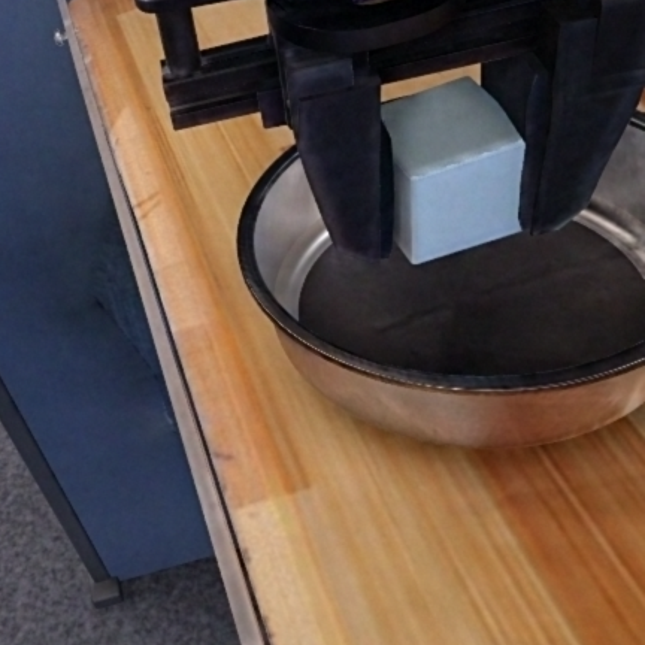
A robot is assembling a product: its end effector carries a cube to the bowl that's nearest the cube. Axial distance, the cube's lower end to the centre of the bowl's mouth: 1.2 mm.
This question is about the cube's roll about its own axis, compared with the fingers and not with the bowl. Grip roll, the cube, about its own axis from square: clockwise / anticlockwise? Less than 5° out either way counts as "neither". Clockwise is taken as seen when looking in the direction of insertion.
Anticlockwise
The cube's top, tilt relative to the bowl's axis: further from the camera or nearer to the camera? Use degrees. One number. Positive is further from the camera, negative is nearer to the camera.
-1
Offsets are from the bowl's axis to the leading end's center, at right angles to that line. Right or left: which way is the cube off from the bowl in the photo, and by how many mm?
Left, 4.4 mm
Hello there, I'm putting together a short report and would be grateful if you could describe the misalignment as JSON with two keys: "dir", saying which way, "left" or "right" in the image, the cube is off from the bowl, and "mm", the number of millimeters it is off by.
{"dir": "left", "mm": 4.4}
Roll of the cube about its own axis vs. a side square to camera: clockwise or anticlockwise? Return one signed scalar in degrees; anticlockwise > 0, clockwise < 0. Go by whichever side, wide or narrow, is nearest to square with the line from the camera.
26
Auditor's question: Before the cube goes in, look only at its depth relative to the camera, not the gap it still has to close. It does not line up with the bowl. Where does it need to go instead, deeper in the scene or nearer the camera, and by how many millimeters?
Deeper in the scene, 2.0 mm
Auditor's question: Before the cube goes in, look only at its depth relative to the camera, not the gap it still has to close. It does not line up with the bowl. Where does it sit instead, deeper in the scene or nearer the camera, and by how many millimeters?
Nearer the camera, 2.0 mm
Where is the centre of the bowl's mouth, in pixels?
(462, 211)
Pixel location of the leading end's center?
(439, 213)
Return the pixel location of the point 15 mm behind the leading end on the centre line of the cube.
(439, 156)
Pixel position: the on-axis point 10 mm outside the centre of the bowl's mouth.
(462, 173)
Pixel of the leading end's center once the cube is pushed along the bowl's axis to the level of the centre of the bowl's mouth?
(439, 217)
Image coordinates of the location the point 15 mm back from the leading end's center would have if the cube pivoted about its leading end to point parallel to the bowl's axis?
(438, 156)
